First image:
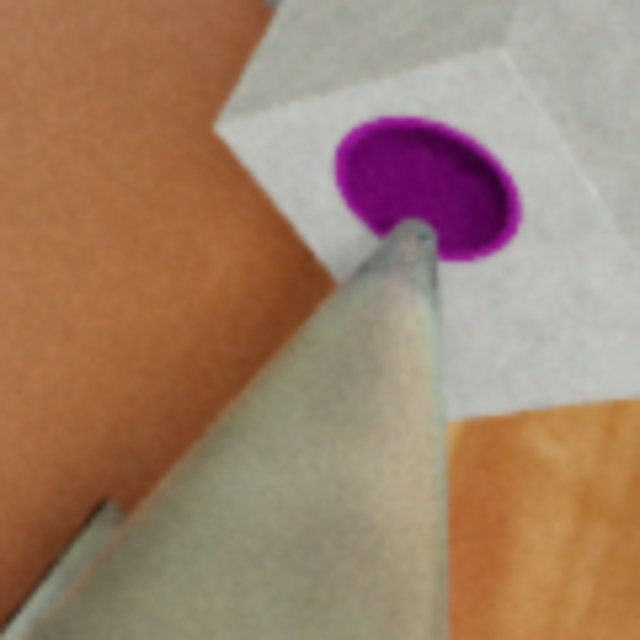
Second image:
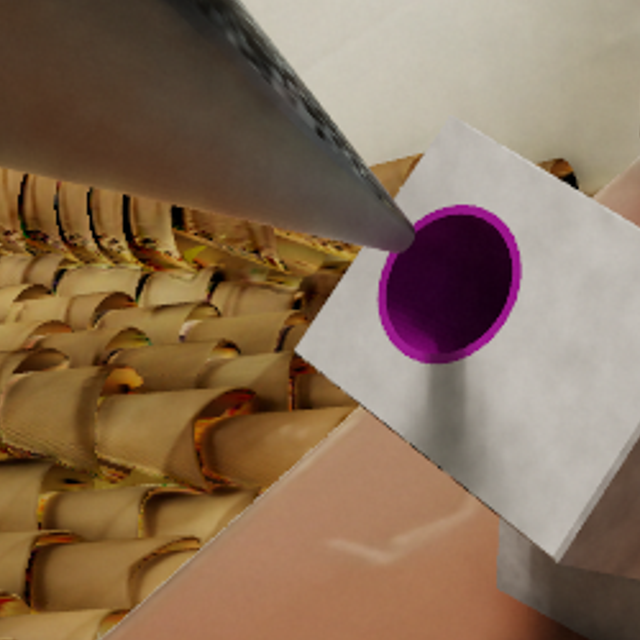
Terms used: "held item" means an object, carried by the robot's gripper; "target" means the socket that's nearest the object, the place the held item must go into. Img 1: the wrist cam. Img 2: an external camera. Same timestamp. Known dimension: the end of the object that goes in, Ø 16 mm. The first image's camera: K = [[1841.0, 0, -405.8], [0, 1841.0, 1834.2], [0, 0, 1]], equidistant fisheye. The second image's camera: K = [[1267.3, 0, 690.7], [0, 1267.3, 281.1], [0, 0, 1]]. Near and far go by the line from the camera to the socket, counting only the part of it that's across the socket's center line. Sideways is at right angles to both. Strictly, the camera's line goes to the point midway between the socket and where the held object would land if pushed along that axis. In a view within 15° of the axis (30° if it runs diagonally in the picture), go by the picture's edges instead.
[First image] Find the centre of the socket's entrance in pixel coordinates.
[427, 190]

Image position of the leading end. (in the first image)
[419, 224]

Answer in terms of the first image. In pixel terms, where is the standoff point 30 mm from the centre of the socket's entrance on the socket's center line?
[359, 352]

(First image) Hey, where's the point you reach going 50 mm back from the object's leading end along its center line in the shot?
[307, 533]

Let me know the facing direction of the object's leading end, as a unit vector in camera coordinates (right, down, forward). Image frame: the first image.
[0.39, -0.92, -0.06]

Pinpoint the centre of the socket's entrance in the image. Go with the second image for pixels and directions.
[447, 283]

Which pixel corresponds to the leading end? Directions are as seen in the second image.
[409, 242]

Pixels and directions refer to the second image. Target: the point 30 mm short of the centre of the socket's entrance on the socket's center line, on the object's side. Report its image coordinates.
[281, 194]

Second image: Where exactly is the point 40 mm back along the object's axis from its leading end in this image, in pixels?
[151, 79]

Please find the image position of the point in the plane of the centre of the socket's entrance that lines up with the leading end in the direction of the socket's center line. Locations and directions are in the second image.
[451, 265]

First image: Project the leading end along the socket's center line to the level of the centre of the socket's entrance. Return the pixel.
[437, 180]

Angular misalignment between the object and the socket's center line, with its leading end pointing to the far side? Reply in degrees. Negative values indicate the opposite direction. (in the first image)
1

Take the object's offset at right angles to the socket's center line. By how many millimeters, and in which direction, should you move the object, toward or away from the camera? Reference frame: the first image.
2 mm away from the camera

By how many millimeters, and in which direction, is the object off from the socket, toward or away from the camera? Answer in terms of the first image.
2 mm toward the camera

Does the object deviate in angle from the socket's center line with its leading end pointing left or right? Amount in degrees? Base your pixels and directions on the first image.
left, 1 deg
